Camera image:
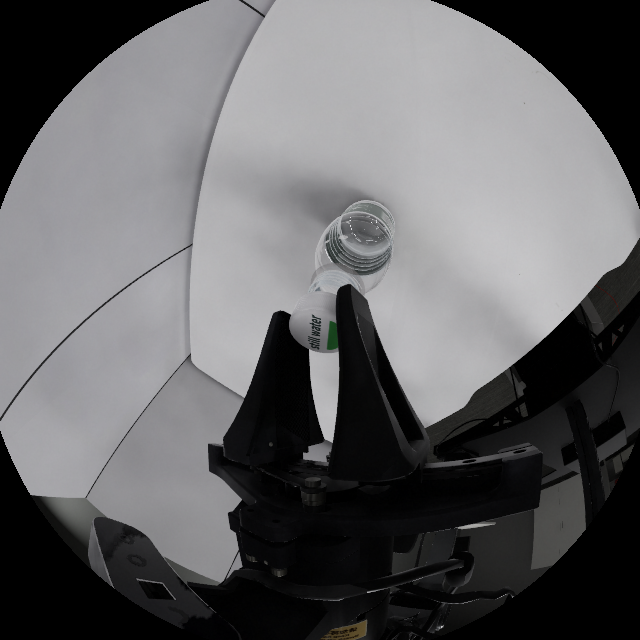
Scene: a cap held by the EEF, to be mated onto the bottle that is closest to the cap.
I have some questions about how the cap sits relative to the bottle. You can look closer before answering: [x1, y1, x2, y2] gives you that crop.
[250, 240, 360, 350]
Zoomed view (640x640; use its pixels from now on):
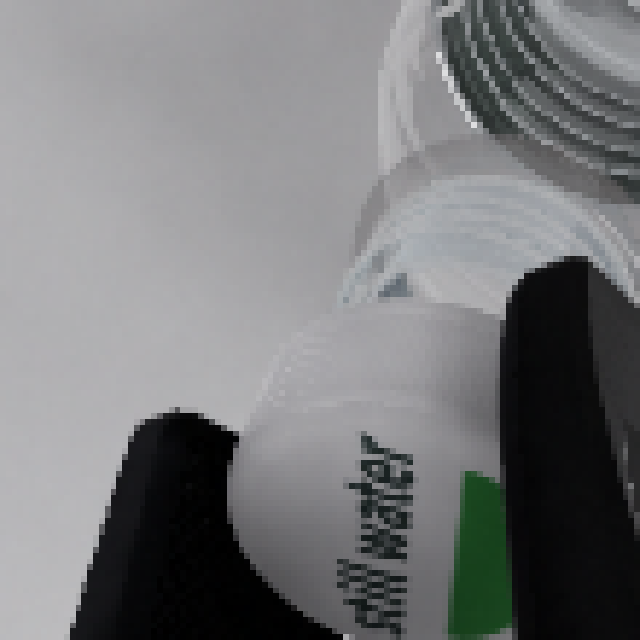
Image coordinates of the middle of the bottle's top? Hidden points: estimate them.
(459, 381)
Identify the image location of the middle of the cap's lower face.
(437, 443)
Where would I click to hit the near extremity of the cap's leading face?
(501, 317)
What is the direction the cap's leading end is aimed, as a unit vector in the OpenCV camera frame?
[0.23, -0.69, 0.69]
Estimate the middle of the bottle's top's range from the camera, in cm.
12.0 cm
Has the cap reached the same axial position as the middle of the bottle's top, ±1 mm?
No
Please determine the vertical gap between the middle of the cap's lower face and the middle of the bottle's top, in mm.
6.3
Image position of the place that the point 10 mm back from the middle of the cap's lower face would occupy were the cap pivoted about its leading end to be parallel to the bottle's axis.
(402, 515)
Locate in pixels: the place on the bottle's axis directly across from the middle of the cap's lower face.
(439, 421)
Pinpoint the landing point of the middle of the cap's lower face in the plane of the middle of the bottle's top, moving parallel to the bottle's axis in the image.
(456, 402)
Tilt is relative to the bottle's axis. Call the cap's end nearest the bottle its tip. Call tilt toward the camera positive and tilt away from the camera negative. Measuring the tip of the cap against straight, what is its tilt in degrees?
+5°
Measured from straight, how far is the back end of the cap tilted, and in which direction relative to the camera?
5°, away from the camera
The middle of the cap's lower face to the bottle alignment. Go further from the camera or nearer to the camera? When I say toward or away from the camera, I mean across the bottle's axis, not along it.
Nearer
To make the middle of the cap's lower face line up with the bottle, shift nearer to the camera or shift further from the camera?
Nearer
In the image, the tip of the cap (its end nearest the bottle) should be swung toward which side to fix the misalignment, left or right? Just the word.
right
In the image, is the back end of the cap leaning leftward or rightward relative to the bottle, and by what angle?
Rightward, 6°
